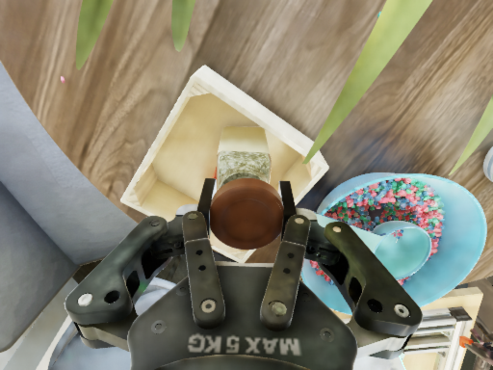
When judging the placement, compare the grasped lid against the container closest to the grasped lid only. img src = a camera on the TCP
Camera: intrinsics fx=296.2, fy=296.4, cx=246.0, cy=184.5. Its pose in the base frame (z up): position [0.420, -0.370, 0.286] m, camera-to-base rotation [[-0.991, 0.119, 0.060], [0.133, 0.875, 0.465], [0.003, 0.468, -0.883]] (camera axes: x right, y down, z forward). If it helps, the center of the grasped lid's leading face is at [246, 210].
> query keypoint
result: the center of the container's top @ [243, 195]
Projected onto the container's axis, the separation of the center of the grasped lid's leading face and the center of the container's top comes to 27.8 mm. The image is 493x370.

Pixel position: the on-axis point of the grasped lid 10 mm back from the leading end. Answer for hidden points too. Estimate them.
[246, 219]

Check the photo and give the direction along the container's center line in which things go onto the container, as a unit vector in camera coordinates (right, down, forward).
[0.00, -0.47, 0.88]

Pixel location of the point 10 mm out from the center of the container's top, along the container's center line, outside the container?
[243, 202]

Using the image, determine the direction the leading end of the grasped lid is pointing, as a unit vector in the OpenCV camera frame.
[0.00, -0.48, 0.88]

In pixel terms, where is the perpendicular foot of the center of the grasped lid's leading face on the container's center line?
[243, 217]

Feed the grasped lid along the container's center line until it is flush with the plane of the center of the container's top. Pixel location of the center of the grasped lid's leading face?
[246, 188]

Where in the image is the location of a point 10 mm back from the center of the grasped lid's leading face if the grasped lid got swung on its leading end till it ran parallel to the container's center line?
[246, 219]

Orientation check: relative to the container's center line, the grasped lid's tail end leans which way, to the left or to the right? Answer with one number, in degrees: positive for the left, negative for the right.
0

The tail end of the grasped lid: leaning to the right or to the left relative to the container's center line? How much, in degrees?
0 degrees

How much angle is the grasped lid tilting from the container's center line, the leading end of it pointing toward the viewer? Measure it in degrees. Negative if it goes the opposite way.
1

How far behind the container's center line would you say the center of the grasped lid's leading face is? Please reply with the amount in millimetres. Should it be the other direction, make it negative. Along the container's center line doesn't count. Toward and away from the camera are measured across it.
-5.7

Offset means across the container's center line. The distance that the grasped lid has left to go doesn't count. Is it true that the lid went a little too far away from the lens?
No

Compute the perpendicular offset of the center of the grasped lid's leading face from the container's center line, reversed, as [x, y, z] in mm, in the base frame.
[3.0, 5.3, 0.0]

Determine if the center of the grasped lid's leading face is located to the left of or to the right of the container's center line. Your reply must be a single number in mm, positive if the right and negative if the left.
2.3

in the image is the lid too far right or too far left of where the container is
too far right

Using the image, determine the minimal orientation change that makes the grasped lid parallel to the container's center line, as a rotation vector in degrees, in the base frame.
[1, 0, 0]
